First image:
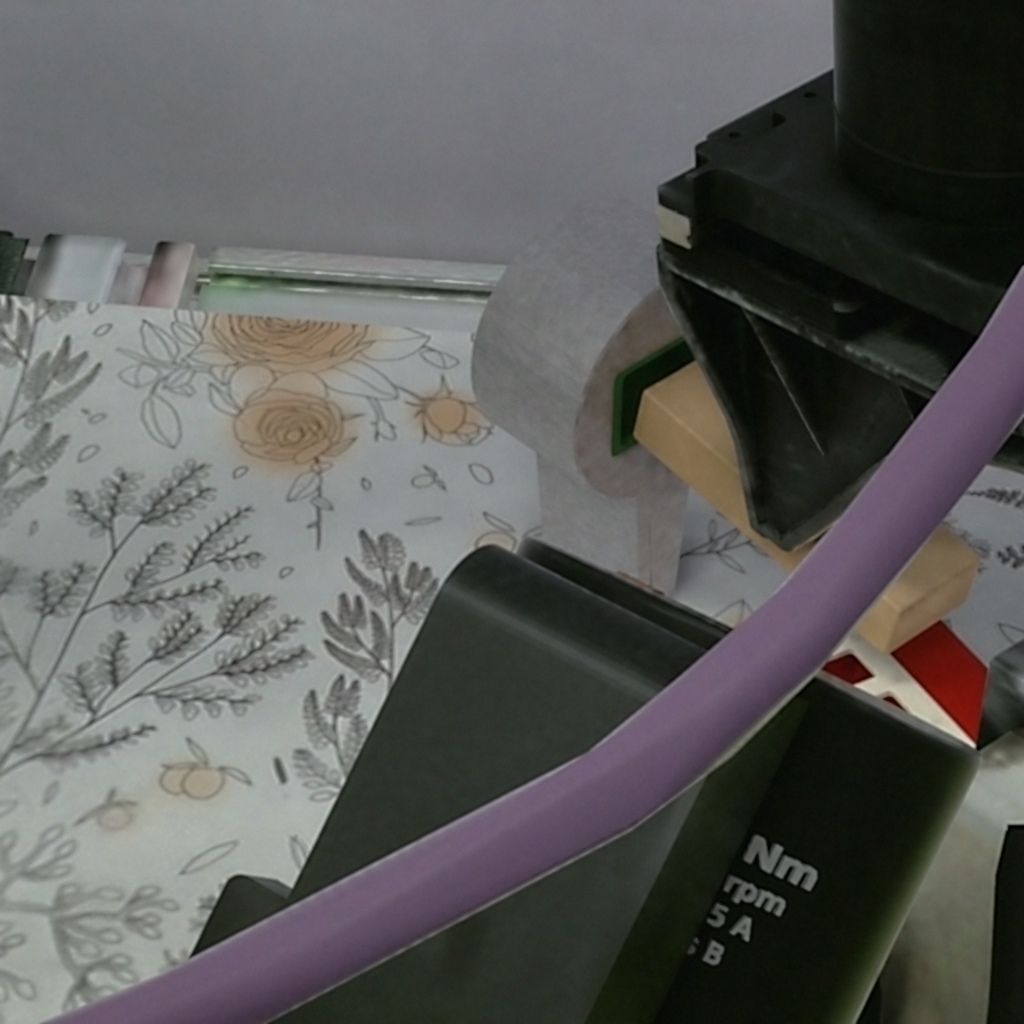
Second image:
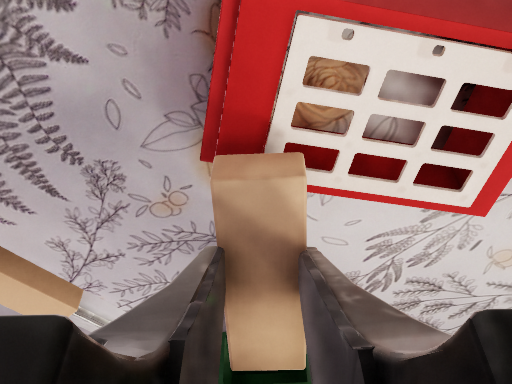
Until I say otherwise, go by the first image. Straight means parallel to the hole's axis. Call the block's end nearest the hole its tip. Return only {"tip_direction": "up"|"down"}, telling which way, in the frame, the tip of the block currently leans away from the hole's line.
{"tip_direction": "up"}
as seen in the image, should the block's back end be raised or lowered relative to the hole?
it should be raised.
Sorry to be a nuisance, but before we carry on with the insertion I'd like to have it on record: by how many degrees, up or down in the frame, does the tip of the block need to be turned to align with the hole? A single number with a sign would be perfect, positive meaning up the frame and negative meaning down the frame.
-7°
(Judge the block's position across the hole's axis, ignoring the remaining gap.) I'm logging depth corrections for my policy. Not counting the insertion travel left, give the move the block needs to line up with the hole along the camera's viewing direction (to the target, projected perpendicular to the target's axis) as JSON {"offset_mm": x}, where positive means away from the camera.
{"offset_mm": 1}
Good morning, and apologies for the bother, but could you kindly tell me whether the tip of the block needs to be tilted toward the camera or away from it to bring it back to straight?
Away
